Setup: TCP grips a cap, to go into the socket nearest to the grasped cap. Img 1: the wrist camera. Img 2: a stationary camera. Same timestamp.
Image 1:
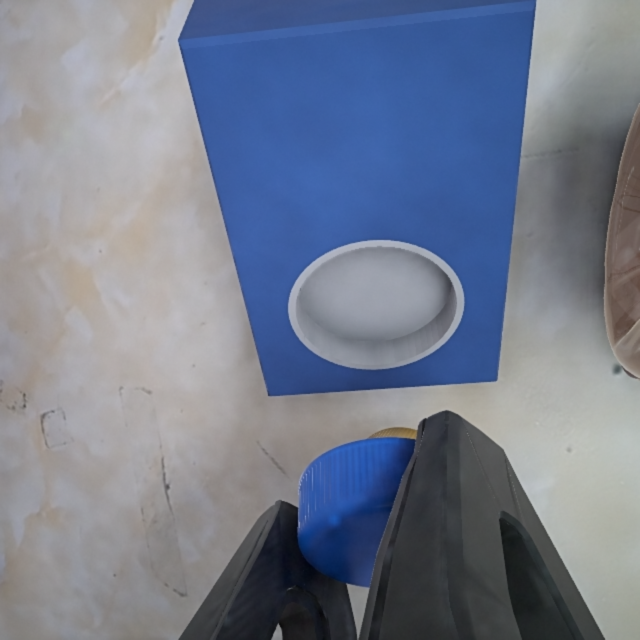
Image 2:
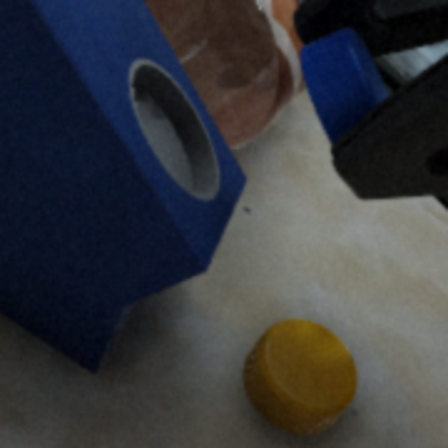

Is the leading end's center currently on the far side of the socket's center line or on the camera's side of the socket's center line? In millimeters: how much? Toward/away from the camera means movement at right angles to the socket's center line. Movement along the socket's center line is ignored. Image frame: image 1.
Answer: 11.2 mm to the far side
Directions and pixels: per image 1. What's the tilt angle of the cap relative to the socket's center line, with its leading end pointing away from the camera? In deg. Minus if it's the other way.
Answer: -1
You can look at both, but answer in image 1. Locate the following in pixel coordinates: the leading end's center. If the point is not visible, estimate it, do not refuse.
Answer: [387, 489]
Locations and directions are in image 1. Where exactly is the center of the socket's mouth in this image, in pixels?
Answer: [375, 310]
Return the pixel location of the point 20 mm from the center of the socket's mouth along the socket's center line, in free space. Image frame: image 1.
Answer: [381, 391]
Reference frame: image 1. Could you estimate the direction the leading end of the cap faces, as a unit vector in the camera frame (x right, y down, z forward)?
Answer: [0.03, -0.70, 0.71]
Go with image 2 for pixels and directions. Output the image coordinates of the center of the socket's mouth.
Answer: [178, 130]
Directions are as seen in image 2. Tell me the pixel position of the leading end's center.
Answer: [332, 113]
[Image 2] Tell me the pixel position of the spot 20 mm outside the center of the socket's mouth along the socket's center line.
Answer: [257, 90]
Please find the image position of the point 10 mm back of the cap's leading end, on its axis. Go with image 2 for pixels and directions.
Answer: [375, 94]
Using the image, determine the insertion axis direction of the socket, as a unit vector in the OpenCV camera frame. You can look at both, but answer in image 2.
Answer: [-0.89, 0.37, 0.25]
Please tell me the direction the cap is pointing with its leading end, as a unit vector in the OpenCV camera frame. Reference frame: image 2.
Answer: [-0.90, 0.35, 0.27]
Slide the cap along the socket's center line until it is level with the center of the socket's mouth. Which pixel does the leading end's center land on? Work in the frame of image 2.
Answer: [204, 174]
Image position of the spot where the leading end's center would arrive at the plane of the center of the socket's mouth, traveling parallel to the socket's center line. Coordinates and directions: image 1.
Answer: [377, 351]
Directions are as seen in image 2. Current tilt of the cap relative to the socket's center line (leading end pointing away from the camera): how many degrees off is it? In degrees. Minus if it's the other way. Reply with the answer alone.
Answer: 1
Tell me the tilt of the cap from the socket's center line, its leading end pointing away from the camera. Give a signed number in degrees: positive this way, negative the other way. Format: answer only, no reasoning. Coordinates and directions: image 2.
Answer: 1
